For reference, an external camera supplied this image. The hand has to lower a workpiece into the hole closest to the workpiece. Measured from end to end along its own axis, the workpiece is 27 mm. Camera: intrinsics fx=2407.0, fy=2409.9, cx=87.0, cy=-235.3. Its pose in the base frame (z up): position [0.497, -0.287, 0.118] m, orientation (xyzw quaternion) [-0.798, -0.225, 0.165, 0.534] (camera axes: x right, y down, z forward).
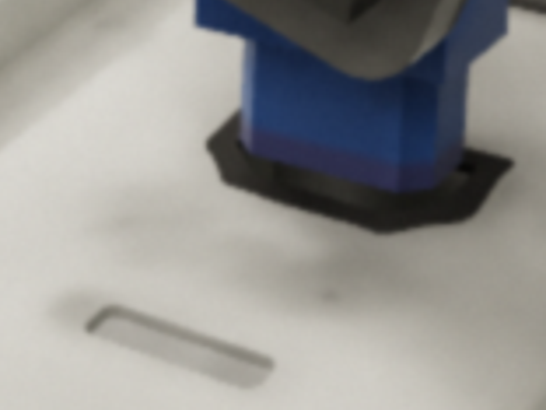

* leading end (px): [344, 154]
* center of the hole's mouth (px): [342, 163]
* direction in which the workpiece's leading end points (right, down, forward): [0.00, 0.96, 0.27]
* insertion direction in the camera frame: [0.02, 0.93, 0.38]
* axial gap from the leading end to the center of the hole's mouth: 2.7 mm
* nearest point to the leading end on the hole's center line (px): [343, 134]
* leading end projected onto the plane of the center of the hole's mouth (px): [344, 184]
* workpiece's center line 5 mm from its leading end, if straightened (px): [345, 98]
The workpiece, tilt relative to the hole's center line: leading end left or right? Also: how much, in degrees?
left, 1 deg
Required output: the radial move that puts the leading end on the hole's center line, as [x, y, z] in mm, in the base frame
[-1.5, 2.7, 0.0]
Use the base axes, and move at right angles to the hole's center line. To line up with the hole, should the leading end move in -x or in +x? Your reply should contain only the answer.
-x
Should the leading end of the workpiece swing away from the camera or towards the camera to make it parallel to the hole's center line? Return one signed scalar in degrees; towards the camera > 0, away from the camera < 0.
-7
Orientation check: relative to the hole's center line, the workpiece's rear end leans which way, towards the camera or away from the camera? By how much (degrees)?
away, 7 deg
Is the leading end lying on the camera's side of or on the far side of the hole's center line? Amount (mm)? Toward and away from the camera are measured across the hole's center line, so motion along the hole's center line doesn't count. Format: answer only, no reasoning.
camera's side, 3.0 mm
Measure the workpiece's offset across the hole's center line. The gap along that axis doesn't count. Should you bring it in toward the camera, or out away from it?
Out away from it
